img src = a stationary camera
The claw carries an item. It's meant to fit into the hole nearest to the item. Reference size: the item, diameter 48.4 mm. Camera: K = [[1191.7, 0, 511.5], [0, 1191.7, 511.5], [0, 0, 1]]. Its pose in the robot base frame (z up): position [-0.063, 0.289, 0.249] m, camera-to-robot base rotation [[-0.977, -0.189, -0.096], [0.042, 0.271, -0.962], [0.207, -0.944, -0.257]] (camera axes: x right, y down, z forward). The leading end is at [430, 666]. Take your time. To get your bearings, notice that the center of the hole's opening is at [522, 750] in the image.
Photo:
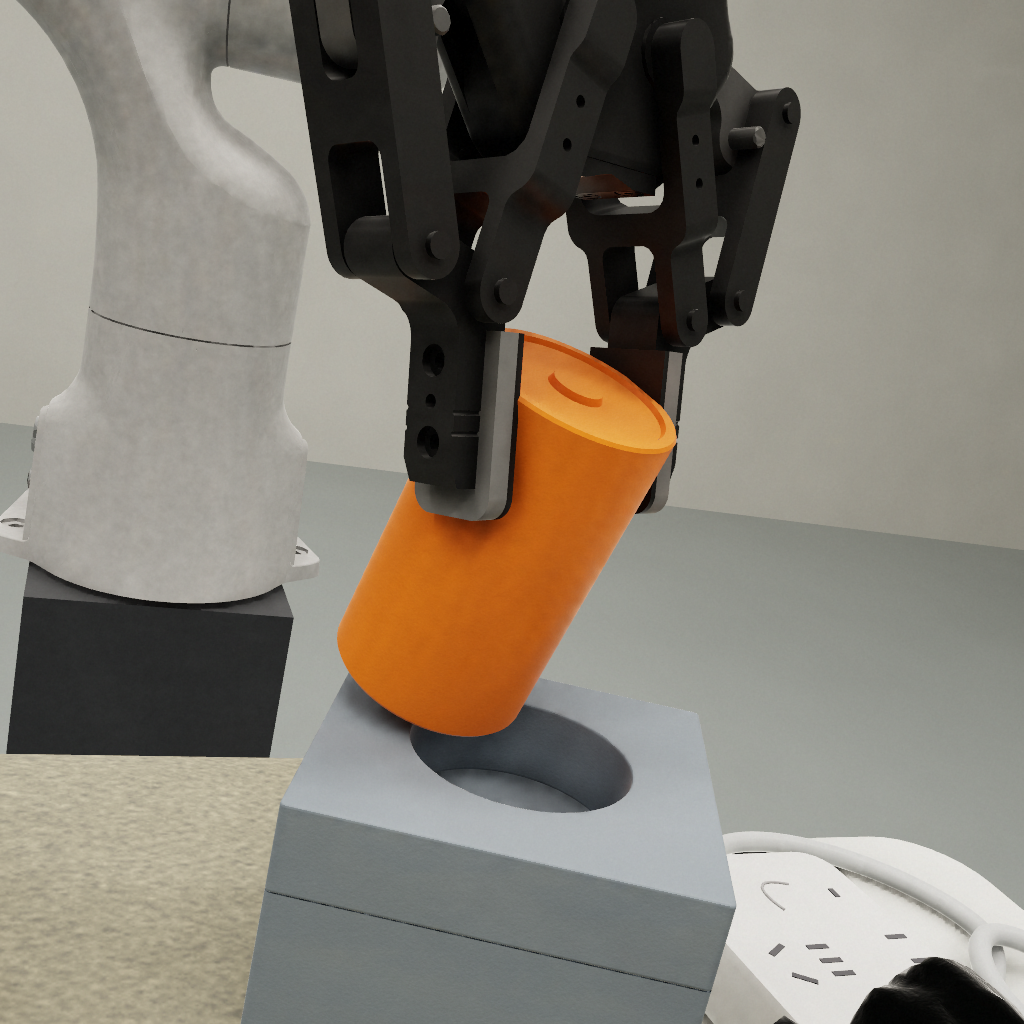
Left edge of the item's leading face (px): [338, 625]
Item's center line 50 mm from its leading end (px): [516, 501]
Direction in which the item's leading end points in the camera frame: [-0.42, 0.80, 0.43]
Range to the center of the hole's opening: 28.1 cm
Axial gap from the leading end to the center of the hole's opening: 8.6 mm
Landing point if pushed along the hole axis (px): [423, 698]
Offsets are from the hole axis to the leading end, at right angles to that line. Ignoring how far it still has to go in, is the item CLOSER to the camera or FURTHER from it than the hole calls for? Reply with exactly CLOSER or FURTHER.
FURTHER
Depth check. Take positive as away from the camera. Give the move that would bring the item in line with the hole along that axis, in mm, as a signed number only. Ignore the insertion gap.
-16.2
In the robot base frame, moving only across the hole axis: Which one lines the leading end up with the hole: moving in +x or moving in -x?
-x
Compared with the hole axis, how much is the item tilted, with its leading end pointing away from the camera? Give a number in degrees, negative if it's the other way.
11
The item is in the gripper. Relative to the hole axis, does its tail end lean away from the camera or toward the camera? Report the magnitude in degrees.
Toward, 11°
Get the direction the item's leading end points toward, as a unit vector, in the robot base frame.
[0.22, -0.22, -0.95]
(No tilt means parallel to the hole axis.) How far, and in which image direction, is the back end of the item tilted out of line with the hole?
14° to the right
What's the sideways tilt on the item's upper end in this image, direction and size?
Right, 14°
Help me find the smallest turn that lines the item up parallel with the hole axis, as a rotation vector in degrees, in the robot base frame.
[13, 13, 0]
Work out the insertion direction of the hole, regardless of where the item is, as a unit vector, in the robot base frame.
[0.00, 0.00, -1.00]
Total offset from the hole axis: 30.3 mm
